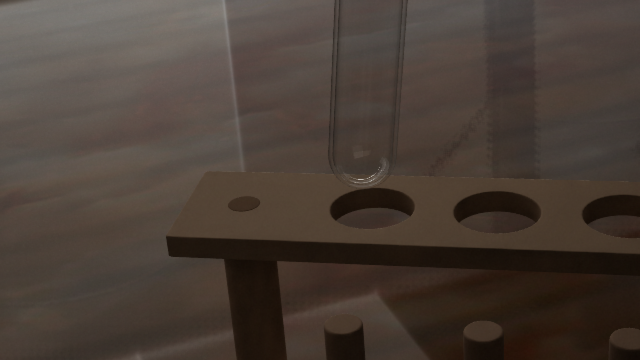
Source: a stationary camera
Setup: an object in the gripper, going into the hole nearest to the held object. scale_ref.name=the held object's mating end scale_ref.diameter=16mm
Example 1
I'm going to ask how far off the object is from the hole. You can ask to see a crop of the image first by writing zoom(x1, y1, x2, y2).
zoom(160, 0, 520, 360)
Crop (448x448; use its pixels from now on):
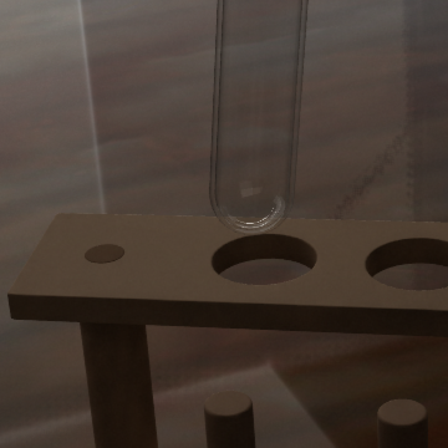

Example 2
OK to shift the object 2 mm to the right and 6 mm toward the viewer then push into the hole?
No. Swing the object's top 6.2° to the left, pivoting on its leading end. Then make that move, and push it straight in.

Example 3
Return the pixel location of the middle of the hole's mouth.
(264,258)

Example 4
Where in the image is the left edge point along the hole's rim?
(211,261)

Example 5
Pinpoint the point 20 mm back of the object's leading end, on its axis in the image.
(255,133)

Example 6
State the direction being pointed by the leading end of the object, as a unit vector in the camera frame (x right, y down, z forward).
[-0.04, 0.90, 0.44]

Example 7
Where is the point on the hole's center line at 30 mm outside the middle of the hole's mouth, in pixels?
(255,110)

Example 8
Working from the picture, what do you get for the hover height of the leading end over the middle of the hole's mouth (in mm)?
3

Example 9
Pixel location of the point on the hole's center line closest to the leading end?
(263,245)
